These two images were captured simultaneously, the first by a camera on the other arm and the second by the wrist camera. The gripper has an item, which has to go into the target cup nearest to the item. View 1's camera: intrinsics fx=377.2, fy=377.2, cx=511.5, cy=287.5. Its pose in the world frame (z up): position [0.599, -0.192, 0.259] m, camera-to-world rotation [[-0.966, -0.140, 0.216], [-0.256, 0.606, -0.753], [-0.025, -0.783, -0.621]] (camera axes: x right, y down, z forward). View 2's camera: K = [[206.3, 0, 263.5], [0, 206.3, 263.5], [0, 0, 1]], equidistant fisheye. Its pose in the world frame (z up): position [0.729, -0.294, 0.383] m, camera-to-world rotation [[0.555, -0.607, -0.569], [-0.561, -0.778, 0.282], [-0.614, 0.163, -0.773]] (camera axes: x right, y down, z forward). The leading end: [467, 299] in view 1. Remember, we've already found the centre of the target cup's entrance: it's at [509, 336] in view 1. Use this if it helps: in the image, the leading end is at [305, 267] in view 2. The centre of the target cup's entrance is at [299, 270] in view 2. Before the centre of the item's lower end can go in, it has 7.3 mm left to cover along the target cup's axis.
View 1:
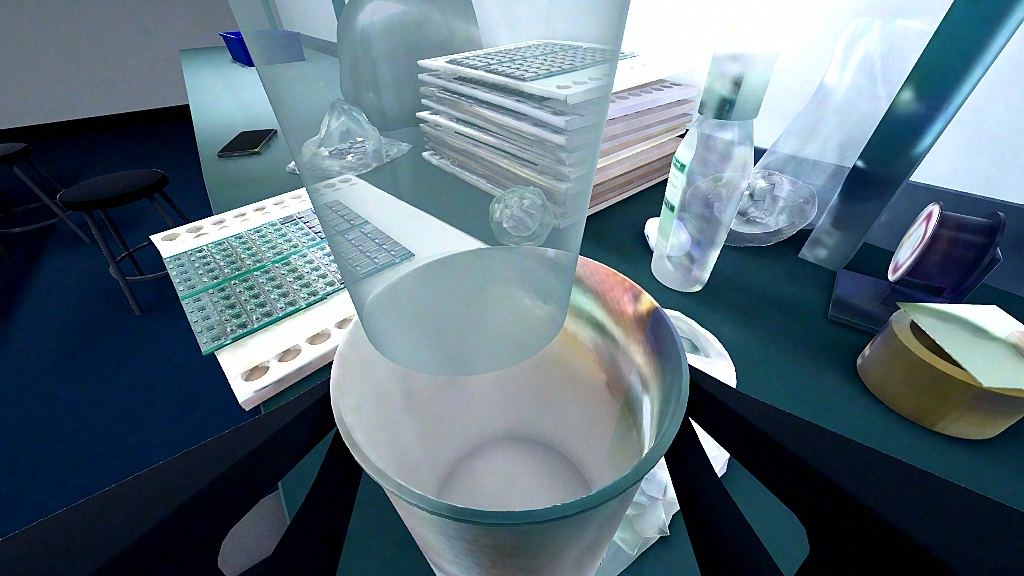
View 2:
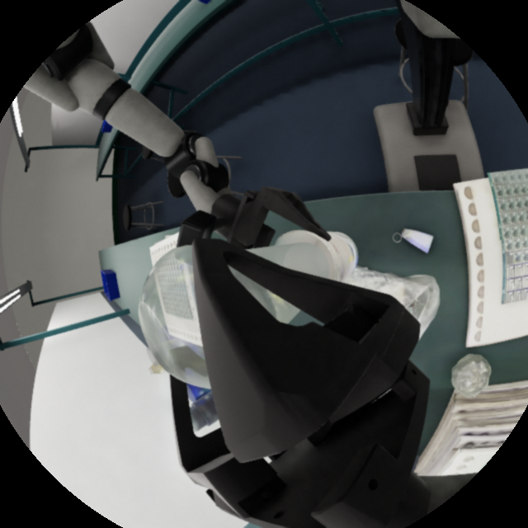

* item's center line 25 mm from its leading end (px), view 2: [293, 273]

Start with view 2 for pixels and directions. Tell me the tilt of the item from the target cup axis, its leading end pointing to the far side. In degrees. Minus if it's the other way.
0
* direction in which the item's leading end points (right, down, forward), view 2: [0.59, -0.21, 0.78]
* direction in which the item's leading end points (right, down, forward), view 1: [0.00, 0.81, 0.59]
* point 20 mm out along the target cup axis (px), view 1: [507, 273]

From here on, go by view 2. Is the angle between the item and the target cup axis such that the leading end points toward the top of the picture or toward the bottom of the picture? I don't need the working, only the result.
up

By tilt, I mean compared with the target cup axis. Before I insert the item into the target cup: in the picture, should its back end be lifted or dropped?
Lifted
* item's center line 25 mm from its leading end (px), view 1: [459, 210]

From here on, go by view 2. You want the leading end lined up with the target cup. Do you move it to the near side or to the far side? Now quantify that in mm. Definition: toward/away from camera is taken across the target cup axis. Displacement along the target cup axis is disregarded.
13 mm to the far side
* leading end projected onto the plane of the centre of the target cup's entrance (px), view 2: [308, 266]
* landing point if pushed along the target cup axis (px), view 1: [469, 319]
